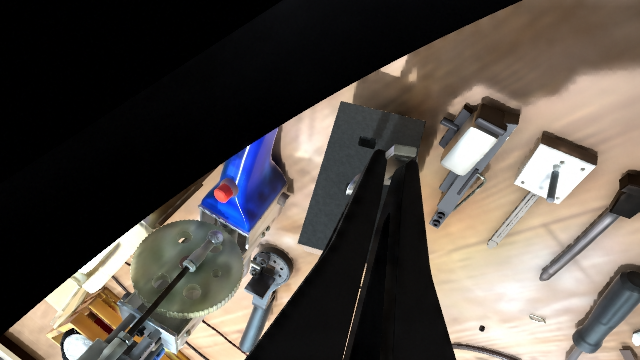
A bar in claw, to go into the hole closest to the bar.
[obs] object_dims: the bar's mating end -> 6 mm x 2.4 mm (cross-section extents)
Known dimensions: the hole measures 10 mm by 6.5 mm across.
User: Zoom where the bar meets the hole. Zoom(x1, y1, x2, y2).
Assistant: zoom(310, 150, 410, 250)
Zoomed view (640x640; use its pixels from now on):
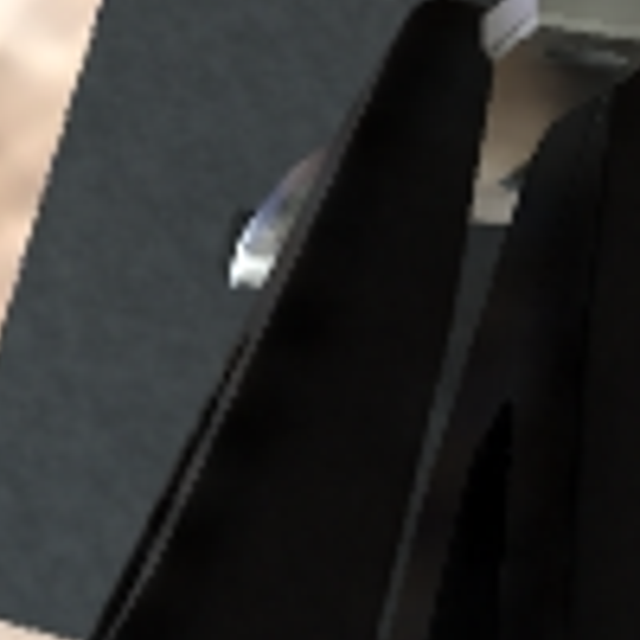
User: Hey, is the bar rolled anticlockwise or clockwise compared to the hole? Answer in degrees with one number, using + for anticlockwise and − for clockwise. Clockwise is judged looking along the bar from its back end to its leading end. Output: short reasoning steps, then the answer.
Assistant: Across its leading end, its midline runs from [232, 267] to [291, 276]
Matched to the hole, that would run from [232, 263] to [290, 280]
So it's rolled about 8° anticlockwise
So: 8
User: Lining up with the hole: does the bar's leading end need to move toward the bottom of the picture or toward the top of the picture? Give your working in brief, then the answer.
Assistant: Leading end at [261, 272], hole at [280, 254]
Gap along the axis ≈ 11.7 mm
Pushed straight in, it lands at [262, 303]
Its miss has a component of 48.0 px toward the bottom of the picture
Scale that way ≈ 11.27 px/mm
Offset = 48.0 / 11.27 = 4.3 mm
So: Up
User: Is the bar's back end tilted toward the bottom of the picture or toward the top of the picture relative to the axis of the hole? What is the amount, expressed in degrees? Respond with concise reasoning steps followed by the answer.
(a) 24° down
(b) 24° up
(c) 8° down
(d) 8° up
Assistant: Leading end at [261, 272]
50 mm back along its center line: [341, 206]
If it were straight, that would be at [258, 95]
The difference has a component of 109.8 px toward the bottom of the picture
At about 15.0 px/mm, that's 109.8 / 15.0 = 7.3 mm
Its back end leans asin(7.3 / 50) = 8° that way, so its leading end points toward the top of the picture
So: c
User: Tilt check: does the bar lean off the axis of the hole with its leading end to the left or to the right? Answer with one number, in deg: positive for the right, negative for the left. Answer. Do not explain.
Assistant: -6
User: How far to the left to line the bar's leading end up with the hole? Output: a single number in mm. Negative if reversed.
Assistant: -1.7
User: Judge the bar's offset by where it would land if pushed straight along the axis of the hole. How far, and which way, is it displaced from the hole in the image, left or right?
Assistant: 1.7 mm left
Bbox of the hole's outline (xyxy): [214, 205, 346, 305]
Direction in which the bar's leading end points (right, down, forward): [-0.03, 0.11, 0.99]
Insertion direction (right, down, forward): [0.07, 0.26, 0.96]
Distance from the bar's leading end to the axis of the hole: 4.6 mm
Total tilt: 10°
